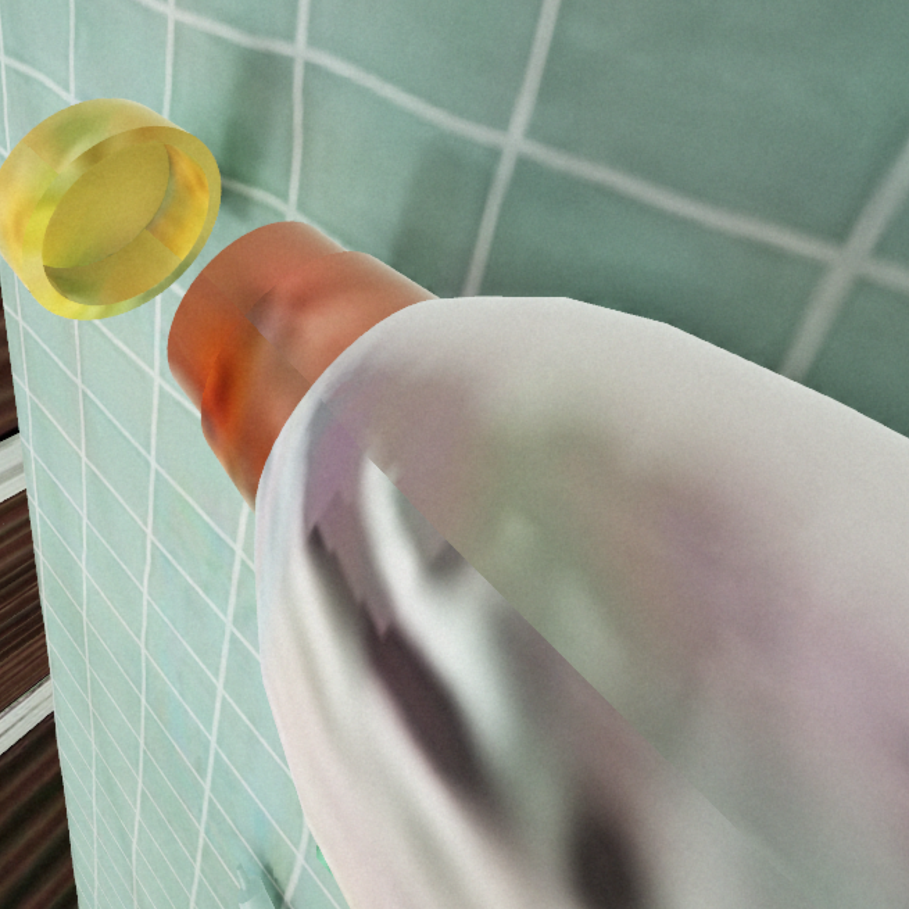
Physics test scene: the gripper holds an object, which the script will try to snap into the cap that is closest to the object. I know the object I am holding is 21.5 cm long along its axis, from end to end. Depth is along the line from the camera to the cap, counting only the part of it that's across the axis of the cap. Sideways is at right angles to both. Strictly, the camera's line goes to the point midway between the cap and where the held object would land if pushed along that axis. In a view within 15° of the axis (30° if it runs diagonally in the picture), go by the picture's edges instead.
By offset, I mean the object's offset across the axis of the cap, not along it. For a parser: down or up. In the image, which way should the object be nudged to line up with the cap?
down

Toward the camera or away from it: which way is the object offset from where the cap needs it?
Away

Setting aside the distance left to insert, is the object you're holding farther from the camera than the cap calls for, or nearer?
Farther

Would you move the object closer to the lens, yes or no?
Yes

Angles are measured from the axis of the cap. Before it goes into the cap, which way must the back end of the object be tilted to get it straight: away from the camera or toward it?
The back end must be tilted 9° away from the camera.

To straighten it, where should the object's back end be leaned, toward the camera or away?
It should be leaned away from the camera.
